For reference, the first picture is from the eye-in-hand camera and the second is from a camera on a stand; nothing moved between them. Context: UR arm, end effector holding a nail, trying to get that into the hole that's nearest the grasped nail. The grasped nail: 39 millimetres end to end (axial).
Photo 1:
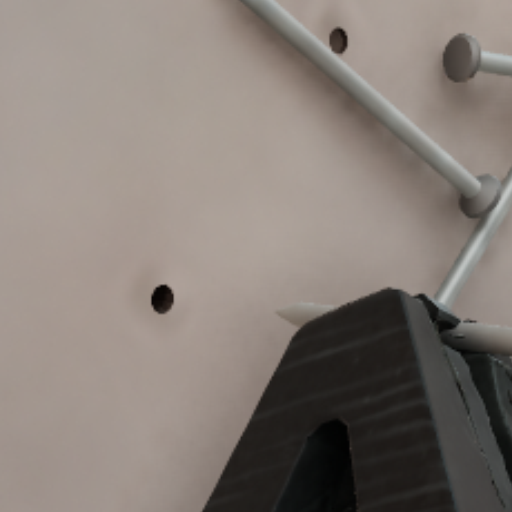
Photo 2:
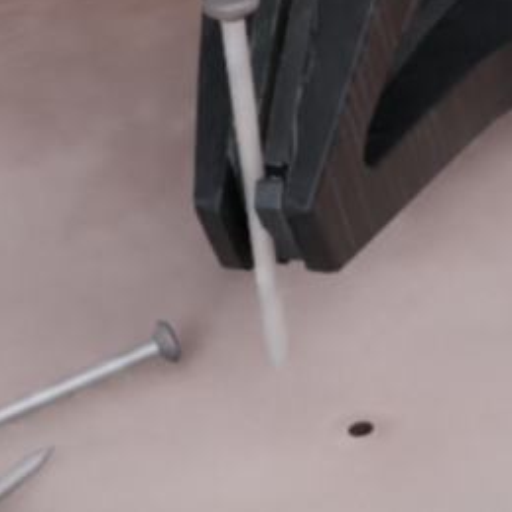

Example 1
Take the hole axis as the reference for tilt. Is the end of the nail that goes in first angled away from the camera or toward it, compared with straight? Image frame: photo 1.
away
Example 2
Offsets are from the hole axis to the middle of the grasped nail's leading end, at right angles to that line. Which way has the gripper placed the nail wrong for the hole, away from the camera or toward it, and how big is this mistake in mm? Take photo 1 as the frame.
Away from the camera, 6 mm.
